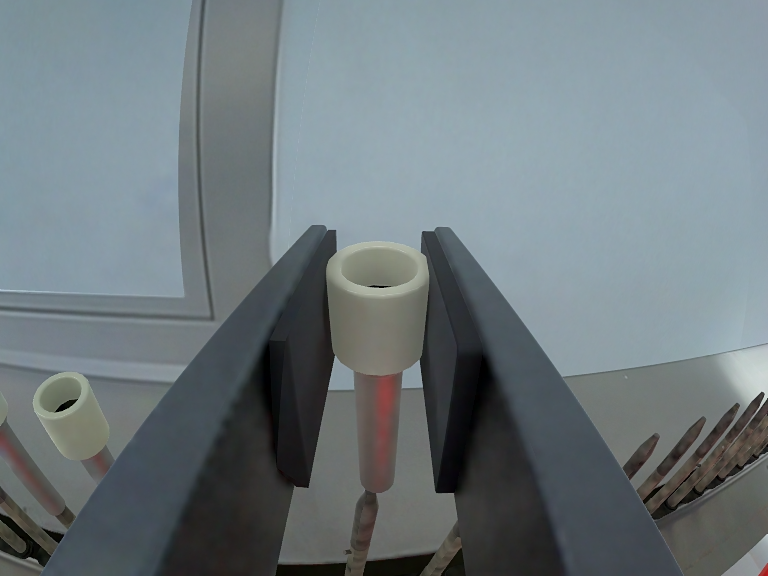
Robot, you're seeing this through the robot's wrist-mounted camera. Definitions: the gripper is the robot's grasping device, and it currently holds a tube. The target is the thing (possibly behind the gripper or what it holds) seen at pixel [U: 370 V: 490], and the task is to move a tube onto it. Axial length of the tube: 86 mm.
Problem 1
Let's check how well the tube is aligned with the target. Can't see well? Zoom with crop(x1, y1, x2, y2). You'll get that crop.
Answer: crop(330, 420, 430, 520)
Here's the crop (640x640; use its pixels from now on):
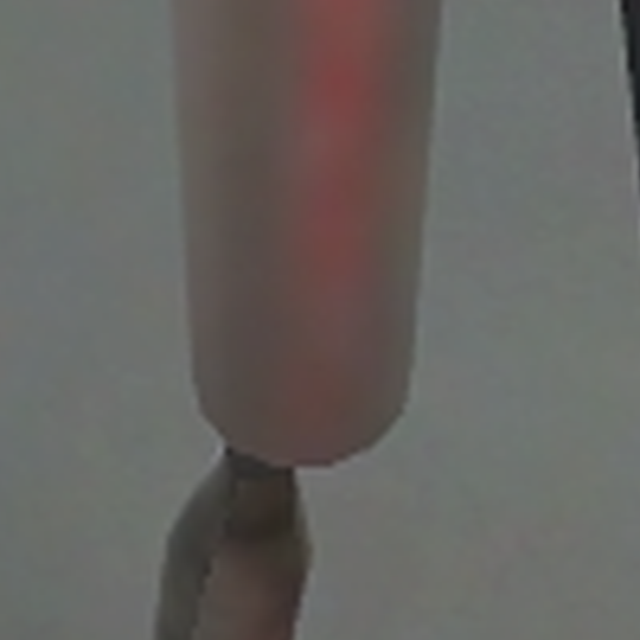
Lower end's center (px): (302, 373)
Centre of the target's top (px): (258, 453)
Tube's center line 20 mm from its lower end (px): (303, 187)
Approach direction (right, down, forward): [-0.12, 0.86, 0.49]
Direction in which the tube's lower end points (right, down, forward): [-0.02, 0.83, 0.56]
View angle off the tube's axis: 27.8°
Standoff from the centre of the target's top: 9.2 mm
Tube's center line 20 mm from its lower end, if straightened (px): (345, 163)
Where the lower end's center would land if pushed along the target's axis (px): (285, 453)

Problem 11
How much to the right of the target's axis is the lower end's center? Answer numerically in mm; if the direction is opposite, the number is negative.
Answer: +1.5

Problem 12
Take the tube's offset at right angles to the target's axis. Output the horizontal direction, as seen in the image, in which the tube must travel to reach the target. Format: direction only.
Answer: left

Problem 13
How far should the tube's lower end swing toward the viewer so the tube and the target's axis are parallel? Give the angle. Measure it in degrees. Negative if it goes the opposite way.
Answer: +5.3

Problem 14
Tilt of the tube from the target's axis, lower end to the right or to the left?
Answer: Right

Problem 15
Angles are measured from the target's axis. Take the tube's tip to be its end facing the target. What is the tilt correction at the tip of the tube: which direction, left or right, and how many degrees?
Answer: Left, 5.1°
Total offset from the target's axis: 1.5 mm
